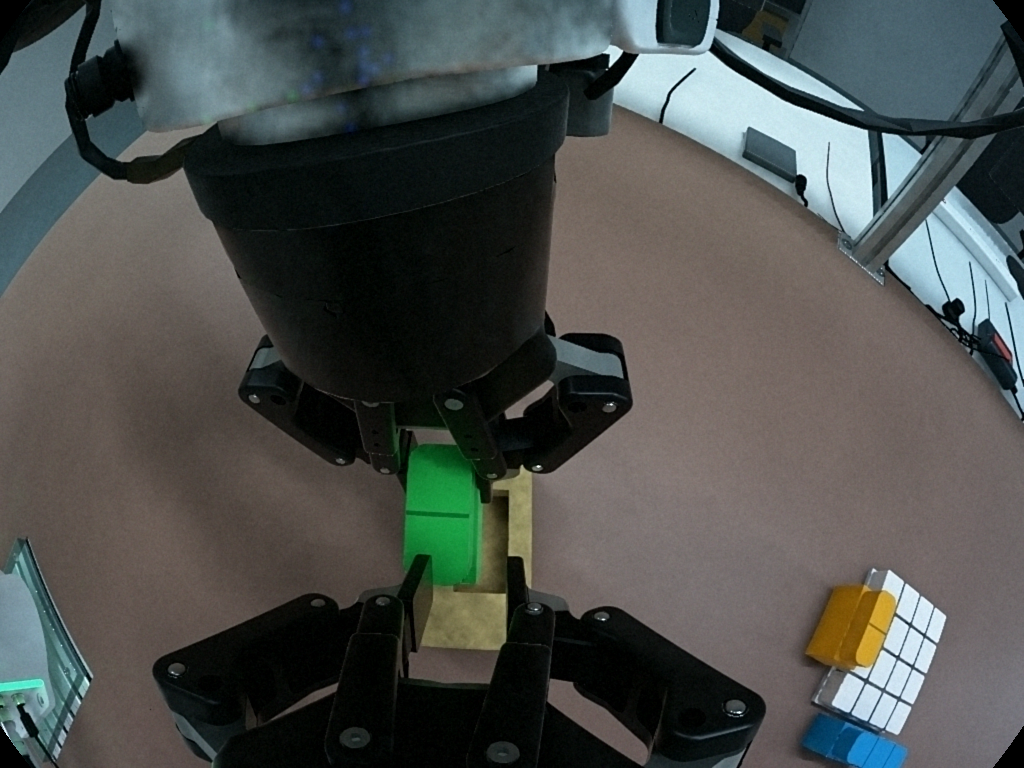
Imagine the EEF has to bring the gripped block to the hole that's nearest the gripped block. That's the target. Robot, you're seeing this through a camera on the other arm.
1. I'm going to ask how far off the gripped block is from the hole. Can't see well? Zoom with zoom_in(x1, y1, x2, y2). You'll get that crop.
zoom_in(360, 380, 590, 610)
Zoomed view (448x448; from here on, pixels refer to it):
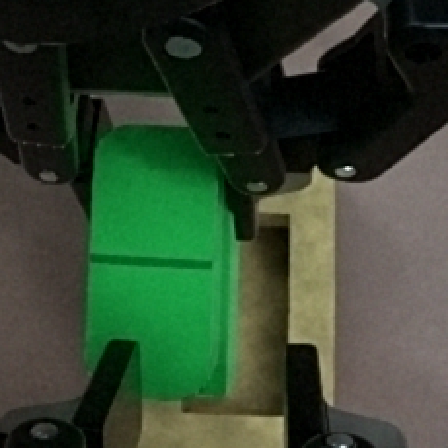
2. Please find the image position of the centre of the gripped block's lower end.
[181, 262]
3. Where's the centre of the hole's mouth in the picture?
[236, 313]
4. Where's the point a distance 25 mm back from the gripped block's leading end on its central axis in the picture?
[169, 262]
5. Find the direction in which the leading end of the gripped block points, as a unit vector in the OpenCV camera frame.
[-0.02, 0.30, 0.95]
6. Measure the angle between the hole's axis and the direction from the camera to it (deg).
3
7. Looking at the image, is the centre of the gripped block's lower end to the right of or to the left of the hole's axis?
Left
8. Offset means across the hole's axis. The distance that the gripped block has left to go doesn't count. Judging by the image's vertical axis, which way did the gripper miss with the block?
Up
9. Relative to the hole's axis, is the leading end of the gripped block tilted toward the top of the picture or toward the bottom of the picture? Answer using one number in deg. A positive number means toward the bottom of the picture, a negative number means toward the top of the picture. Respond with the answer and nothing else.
-5
